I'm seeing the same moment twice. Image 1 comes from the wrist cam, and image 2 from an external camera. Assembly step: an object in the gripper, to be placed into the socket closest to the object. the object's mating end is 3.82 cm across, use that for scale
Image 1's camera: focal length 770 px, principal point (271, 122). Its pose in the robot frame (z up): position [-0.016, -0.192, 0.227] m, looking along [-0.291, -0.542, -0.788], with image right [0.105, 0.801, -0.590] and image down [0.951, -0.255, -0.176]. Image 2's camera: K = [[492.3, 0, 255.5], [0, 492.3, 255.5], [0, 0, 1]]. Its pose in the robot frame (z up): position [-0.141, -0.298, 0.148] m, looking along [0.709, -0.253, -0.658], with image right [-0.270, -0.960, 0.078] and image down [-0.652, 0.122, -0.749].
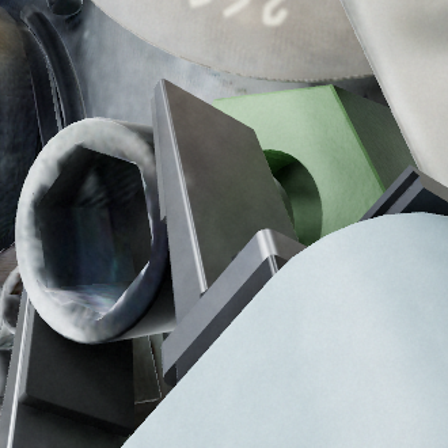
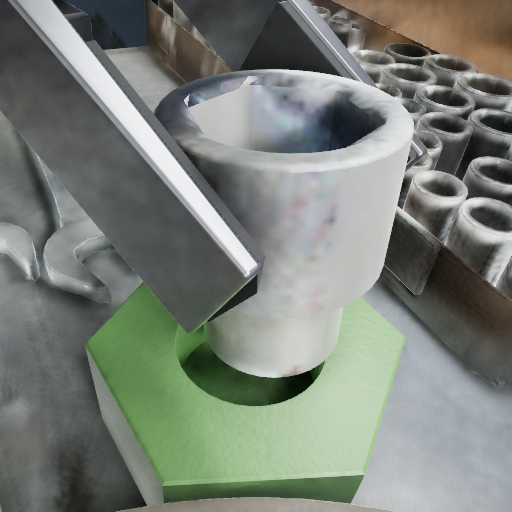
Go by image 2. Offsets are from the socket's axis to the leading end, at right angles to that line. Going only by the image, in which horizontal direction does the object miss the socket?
Rightward
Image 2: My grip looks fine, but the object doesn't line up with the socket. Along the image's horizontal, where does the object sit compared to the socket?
To the right of it.
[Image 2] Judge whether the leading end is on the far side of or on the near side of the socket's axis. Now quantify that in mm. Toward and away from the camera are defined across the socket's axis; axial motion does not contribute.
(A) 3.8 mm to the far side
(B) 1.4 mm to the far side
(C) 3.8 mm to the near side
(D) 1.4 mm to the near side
A
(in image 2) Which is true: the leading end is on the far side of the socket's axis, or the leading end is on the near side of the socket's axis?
Far side
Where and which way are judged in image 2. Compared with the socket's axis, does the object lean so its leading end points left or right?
Right
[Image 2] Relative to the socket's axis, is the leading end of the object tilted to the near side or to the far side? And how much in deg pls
3° to the near side
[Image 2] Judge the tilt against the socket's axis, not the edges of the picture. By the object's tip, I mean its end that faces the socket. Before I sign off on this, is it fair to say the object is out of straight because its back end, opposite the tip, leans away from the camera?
Yes
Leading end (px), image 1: (242, 227)
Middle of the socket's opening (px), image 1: (262, 219)
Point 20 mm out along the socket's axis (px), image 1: (220, 213)
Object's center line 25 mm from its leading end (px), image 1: (191, 228)
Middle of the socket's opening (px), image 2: (251, 338)
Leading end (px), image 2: (271, 325)
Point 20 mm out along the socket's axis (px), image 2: (257, 289)
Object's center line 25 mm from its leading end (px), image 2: (275, 256)
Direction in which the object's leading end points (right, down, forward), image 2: [-0.02, 0.79, 0.61]
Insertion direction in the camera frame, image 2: [-0.08, 0.75, 0.66]
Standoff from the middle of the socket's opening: 2.3 mm
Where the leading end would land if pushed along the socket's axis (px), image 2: (270, 331)
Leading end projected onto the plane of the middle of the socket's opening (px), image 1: (247, 228)
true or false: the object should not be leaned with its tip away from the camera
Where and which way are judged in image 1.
true
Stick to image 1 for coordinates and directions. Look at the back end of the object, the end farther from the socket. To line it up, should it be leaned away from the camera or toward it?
Away
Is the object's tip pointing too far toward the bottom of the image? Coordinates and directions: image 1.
No
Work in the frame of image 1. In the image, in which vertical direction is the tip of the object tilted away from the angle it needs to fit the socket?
Up
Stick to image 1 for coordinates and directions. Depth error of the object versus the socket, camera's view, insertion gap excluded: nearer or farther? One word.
farther
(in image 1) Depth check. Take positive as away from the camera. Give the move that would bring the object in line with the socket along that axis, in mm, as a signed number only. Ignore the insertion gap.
-5.5
